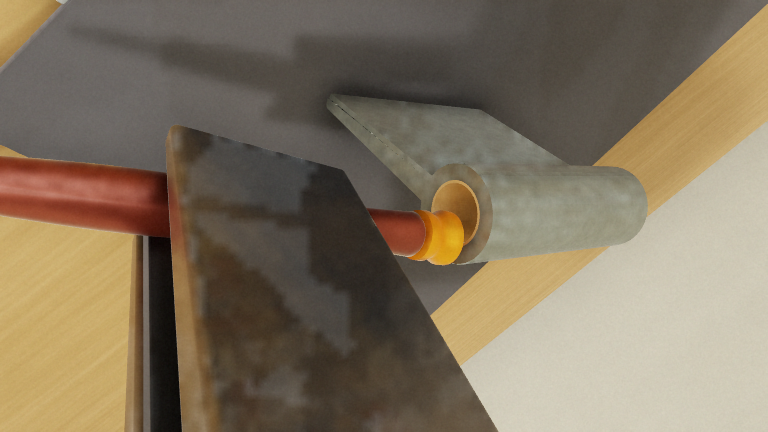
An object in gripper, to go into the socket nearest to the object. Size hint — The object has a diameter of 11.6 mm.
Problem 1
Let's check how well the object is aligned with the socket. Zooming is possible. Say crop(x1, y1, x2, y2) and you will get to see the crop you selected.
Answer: crop(340, 130, 510, 300)
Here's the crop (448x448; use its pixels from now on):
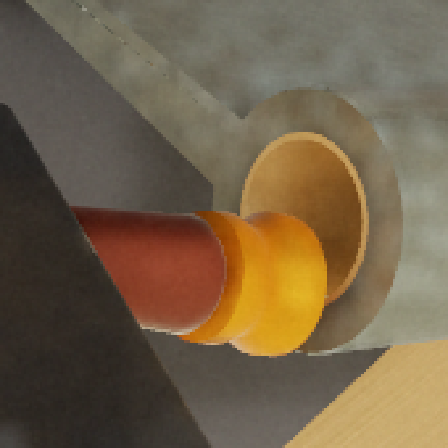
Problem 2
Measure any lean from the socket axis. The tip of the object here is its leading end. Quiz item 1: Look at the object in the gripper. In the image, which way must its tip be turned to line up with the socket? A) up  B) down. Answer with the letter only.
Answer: A
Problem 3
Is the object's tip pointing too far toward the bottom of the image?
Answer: Yes
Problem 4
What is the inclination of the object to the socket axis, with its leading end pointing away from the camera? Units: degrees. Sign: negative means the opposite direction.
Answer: -1
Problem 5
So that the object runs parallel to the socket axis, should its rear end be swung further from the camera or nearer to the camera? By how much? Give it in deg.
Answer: Nearer, 1 deg
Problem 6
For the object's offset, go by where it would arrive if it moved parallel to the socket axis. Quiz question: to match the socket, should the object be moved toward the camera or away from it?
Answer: Toward it
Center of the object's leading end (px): (281, 285)
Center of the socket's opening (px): (301, 220)
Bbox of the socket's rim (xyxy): [245, 139, 362, 302]
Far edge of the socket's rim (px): (245, 225)
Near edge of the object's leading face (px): (332, 283)
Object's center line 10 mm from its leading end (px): (187, 274)
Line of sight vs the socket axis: 45 deg
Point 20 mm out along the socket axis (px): (111, 230)
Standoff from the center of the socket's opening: 2.3 mm
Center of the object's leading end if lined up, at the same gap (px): (281, 221)
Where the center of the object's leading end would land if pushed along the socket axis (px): (300, 283)
